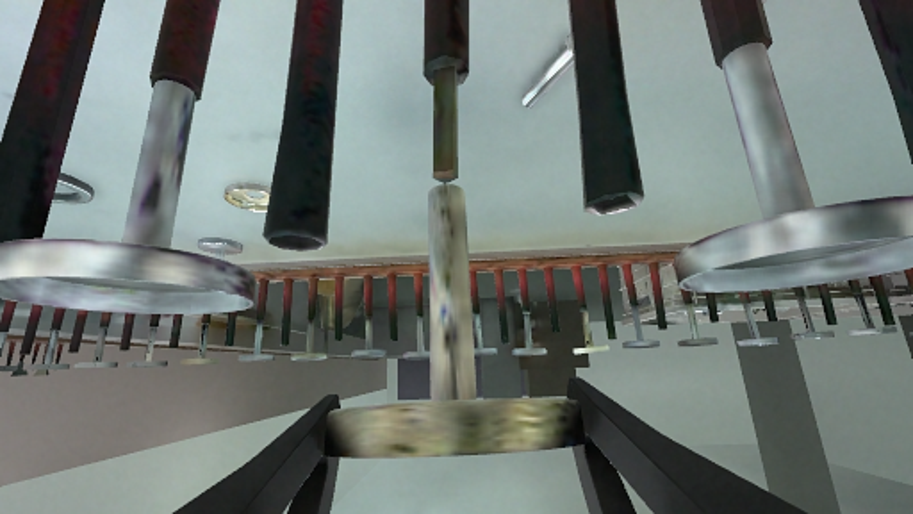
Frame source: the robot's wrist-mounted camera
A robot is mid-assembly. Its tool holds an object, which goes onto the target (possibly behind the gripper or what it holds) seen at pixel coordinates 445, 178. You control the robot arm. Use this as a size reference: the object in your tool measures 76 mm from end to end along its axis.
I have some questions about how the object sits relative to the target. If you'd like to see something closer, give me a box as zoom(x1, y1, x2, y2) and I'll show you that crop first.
zoom(360, 150, 540, 330)
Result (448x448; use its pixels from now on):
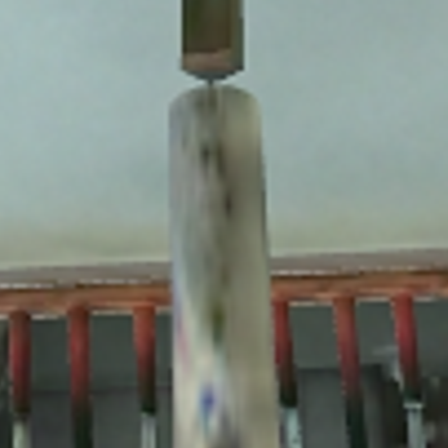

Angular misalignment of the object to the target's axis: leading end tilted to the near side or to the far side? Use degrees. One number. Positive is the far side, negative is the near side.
7.5

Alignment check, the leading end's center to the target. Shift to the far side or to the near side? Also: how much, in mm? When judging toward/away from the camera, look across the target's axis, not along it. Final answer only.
near side, 7.4 mm

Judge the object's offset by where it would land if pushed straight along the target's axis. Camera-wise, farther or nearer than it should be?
Farther
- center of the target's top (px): (212, 69)
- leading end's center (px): (214, 110)
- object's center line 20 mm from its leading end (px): (219, 245)
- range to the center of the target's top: 12.6 cm
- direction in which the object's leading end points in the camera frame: [-0.04, -0.92, 0.40]
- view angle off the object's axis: 57.5°
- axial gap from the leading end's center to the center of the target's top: 2.3 mm
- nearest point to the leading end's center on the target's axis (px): (213, 86)
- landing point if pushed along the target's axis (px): (214, 95)
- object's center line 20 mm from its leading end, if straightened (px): (219, 252)
